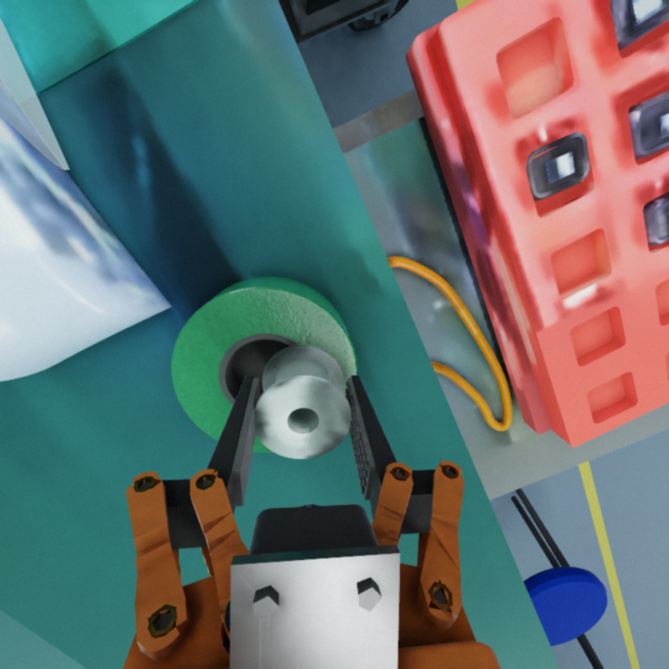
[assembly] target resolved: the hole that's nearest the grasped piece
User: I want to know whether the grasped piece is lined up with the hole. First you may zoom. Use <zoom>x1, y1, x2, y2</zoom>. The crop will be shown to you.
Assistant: <zoom>190, 250, 450, 510</zoom>
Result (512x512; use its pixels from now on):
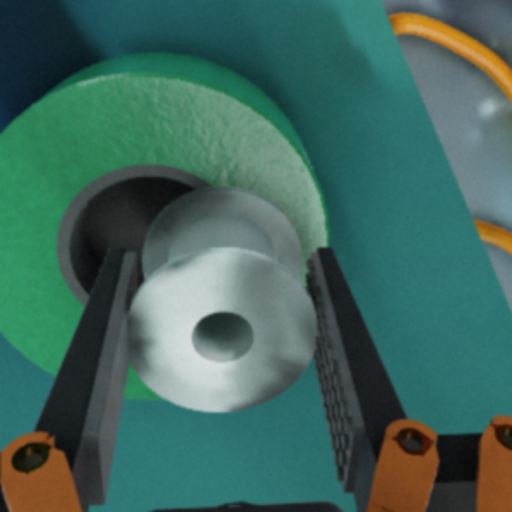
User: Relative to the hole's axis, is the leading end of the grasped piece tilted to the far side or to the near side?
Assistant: near side
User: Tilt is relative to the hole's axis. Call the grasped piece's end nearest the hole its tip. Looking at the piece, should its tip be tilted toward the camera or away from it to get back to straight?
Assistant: away
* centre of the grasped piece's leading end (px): [222, 257]
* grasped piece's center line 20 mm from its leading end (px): [222, 293]
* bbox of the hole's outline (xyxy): [69, 176, 232, 321]
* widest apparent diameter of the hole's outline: 164 px
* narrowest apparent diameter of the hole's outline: 145 px
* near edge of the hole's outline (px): [159, 176]
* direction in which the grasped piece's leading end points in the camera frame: [-0.09, -0.38, 0.92]
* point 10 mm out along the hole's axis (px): [148, 267]
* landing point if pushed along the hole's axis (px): [222, 253]
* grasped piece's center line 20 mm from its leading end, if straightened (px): [222, 289]
